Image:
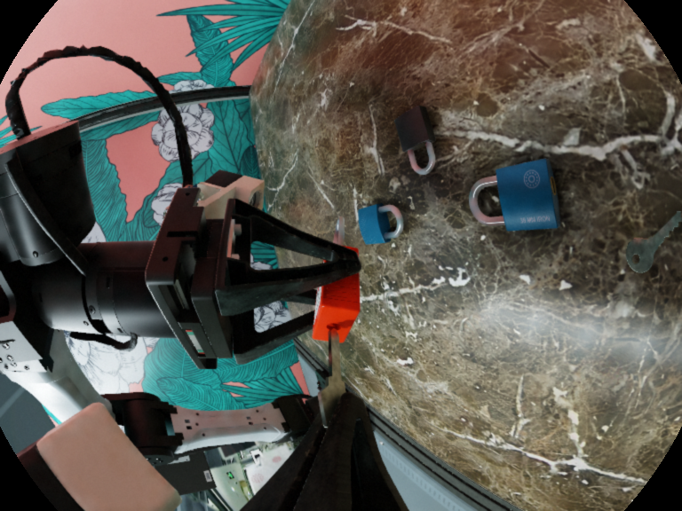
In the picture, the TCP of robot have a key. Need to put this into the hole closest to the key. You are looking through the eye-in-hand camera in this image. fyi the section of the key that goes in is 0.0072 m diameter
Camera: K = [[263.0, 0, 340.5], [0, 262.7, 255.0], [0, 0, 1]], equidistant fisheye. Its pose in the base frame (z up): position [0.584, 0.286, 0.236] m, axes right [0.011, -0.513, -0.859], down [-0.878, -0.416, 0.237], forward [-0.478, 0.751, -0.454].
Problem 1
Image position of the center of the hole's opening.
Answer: [333, 326]

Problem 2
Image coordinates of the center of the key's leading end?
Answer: [333, 329]

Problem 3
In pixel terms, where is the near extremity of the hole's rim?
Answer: [334, 323]

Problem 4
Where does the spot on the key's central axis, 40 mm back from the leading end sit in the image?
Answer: [336, 399]

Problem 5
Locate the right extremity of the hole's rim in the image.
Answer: [341, 327]

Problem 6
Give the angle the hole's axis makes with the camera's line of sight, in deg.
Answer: 61 degrees

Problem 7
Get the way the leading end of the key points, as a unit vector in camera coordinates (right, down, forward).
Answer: [-0.05, -0.69, 0.72]

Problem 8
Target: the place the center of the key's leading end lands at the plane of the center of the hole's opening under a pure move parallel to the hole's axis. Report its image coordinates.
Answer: [333, 326]

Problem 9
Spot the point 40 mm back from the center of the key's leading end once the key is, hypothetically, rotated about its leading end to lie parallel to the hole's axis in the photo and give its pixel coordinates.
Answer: [330, 400]

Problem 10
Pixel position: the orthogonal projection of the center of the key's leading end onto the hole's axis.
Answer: [333, 329]

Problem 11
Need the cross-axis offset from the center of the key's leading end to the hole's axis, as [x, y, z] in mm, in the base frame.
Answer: [-0.4, 0.0, -0.2]

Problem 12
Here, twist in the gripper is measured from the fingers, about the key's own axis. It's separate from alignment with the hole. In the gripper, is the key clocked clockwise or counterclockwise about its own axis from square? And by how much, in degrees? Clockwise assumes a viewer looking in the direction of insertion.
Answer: Hard to tell from this view: somewhere between 5 degrees clockwise and 31 degrees counterclockwise. A closer look or another angle would help.

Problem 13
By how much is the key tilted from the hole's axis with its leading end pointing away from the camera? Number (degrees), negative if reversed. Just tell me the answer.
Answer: 1

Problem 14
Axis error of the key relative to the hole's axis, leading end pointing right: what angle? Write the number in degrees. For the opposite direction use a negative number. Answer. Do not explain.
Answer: -4

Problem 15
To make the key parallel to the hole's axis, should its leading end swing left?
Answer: No

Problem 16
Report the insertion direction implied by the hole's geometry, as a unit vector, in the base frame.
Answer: [0.28, 0.81, -0.51]

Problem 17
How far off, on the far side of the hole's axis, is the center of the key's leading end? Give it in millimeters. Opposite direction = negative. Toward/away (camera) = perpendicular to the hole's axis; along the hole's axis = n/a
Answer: 0

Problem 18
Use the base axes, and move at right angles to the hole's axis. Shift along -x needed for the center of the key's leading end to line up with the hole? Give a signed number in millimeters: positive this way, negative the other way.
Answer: 0
